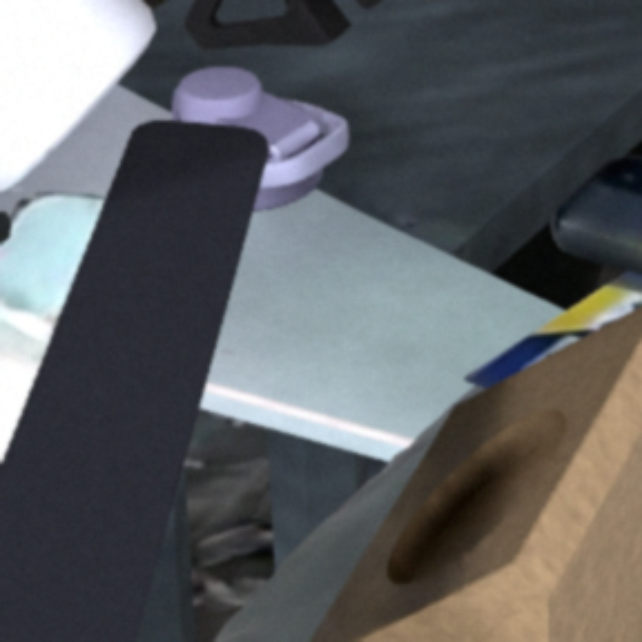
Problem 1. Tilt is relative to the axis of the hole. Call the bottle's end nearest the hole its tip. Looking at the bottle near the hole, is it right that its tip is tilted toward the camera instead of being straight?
Yes
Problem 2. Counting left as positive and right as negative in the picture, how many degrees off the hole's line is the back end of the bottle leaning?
3°
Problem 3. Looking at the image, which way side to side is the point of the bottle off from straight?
Right
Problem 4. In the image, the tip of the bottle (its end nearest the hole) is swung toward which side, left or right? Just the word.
right
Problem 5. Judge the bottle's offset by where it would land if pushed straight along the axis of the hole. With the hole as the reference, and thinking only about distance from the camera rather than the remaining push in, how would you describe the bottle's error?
Closer to the camera than the target
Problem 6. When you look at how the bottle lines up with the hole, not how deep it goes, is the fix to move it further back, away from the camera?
Yes
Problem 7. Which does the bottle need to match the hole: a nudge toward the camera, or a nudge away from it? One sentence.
It needs a nudge away from the camera.
